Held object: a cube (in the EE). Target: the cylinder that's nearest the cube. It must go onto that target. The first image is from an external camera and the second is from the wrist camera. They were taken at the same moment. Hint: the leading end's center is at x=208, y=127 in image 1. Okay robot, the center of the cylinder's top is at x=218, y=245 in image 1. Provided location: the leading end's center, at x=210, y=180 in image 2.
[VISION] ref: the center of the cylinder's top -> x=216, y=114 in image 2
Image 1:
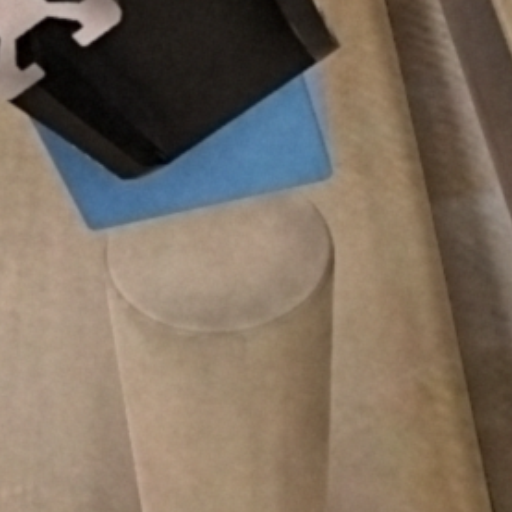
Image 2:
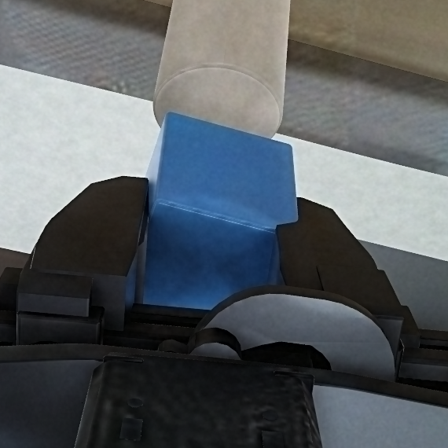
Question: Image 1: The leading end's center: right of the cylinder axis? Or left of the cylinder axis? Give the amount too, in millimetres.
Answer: Left, 0.2 mm
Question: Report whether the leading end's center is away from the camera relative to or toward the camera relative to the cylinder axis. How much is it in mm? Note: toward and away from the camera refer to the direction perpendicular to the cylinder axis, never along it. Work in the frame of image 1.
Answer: Away, 0.5 mm
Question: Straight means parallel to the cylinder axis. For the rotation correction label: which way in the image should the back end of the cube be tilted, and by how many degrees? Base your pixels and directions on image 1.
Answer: Right, 14°
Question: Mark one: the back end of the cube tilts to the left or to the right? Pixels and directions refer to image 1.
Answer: left
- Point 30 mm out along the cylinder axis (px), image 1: x=205, y=58
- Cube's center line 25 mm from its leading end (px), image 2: x=206, y=257
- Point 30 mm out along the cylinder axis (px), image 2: x=202, y=218
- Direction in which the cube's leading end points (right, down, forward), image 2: [0.08, -0.60, 0.79]
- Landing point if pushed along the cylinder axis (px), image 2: x=218, y=114
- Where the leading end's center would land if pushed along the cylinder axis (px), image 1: x=216, y=242
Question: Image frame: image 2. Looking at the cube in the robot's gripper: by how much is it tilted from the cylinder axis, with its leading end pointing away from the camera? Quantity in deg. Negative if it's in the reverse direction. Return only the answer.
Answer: 14
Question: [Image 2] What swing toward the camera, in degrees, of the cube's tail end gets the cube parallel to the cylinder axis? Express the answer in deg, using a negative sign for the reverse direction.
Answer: -14
